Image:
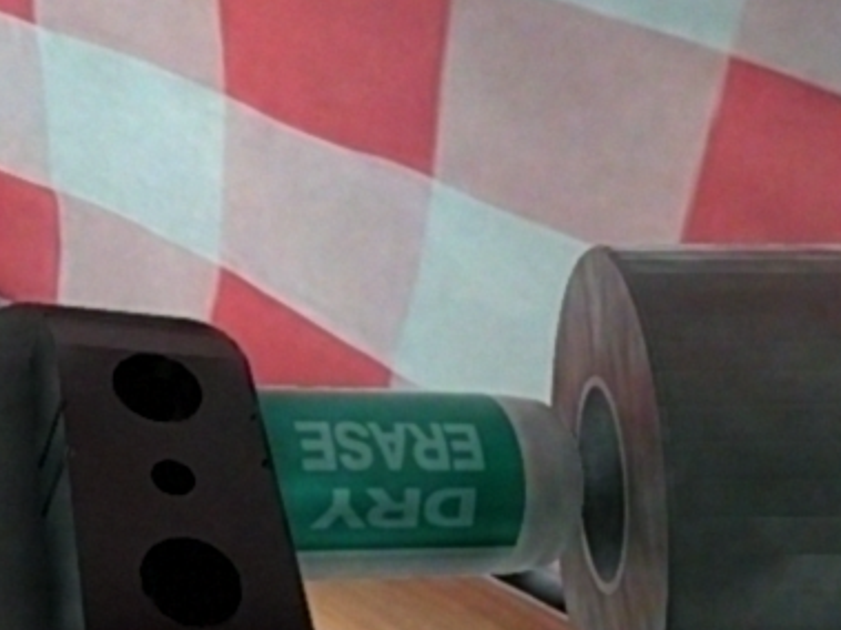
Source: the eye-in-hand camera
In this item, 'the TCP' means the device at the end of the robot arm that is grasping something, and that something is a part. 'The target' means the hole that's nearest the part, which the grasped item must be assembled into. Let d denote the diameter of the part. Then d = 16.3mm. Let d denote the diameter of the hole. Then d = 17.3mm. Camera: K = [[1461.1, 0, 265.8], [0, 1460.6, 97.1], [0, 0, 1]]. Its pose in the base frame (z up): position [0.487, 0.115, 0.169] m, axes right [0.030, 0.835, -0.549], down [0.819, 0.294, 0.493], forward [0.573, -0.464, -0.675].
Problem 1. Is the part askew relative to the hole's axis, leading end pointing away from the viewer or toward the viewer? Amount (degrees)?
away, 22 degrees

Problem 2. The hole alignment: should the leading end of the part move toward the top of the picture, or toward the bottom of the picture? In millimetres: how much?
down, 0.1 mm

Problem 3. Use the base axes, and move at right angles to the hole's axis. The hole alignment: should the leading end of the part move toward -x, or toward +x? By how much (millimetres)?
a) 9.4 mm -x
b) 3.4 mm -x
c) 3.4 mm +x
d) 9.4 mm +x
b

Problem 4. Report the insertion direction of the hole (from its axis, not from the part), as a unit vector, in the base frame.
[0.04, 0.83, -0.56]

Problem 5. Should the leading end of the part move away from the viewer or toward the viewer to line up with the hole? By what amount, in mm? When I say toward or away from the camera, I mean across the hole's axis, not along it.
toward, 4.6 mm

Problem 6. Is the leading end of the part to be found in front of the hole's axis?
no

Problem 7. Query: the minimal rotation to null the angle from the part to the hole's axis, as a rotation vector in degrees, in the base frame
[14, 9, 15]

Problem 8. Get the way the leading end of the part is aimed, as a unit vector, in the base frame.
[0.33, 0.62, -0.72]

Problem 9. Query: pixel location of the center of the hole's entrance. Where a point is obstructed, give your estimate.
[599, 483]

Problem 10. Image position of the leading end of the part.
[541, 481]

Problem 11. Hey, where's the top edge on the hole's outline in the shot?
[593, 385]

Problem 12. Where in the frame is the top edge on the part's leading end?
[536, 397]

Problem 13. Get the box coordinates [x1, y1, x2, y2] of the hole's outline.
[577, 386, 624, 583]

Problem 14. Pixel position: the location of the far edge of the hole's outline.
[578, 483]

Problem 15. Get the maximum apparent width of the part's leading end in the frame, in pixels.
171 px

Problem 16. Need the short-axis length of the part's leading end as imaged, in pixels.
93 px

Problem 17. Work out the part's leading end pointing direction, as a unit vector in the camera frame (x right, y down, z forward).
[0.92, 0.10, 0.39]

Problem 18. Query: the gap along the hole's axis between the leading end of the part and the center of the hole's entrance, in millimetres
4.4 mm

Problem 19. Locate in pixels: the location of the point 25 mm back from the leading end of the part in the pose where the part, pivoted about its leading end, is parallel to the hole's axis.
[273, 483]

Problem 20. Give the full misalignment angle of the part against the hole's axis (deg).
22 degrees
